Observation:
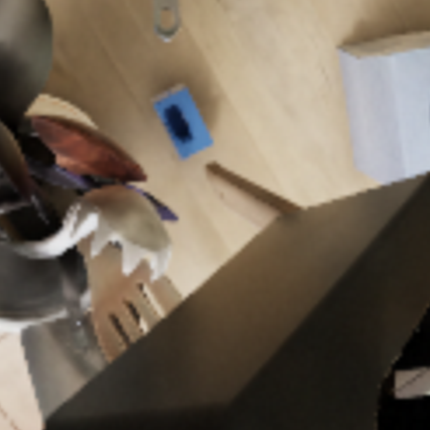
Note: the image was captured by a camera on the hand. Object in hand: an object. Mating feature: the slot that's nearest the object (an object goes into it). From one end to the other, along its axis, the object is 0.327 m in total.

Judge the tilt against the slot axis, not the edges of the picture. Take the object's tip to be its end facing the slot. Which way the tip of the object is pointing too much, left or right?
It points too much to the left.
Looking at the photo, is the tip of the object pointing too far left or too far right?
It's pointing too far left.
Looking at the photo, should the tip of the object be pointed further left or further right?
It should be pointed further right.
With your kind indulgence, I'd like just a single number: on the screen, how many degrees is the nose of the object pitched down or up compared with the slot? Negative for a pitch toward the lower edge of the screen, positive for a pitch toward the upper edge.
-4°
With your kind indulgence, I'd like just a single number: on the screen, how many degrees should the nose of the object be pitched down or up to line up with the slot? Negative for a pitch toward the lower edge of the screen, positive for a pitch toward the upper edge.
+4°
